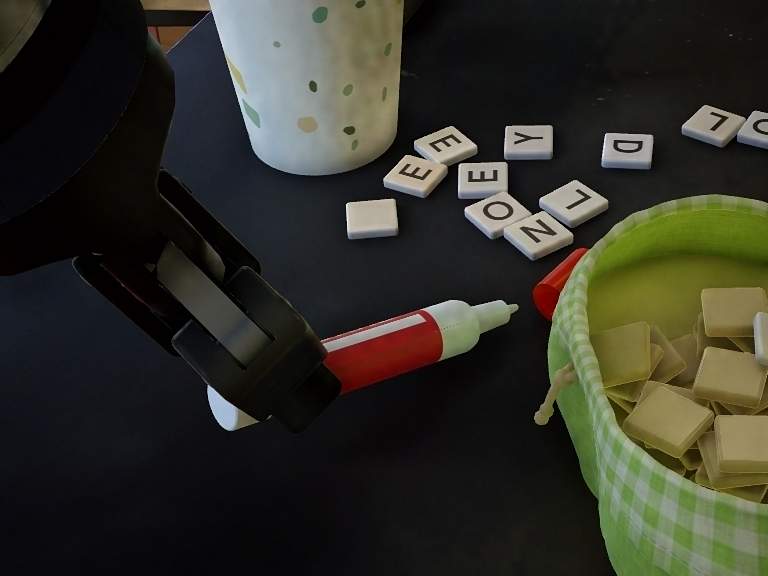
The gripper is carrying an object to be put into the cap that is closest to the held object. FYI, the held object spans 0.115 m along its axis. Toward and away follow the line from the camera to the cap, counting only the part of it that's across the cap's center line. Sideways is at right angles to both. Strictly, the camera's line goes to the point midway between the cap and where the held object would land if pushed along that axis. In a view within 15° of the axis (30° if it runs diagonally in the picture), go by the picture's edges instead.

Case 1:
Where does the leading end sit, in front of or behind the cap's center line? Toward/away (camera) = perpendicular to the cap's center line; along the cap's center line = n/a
Behind
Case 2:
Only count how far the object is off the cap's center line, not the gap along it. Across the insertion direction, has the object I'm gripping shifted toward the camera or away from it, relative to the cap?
It has shifted away from the camera.
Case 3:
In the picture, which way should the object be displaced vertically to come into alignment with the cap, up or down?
Down
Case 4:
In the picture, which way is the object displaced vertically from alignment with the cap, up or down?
Up
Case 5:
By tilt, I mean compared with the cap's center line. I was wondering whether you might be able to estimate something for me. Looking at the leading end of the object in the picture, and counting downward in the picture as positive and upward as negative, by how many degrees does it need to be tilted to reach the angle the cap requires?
-16.2°
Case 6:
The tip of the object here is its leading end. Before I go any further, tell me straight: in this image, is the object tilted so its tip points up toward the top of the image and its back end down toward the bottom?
No
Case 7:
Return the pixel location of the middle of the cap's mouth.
x=551, y=304
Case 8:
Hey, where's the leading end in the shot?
x=517, y=306
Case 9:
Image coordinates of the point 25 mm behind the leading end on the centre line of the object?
x=458, y=325
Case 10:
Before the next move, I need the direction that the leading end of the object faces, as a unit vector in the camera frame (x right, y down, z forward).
[0.82, -0.24, 0.52]
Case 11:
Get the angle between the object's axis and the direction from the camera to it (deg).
54.0
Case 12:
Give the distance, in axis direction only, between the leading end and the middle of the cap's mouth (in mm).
7.0
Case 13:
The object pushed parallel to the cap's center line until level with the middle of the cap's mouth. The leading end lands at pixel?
x=530, y=296
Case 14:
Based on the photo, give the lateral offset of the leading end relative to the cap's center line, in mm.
9.3
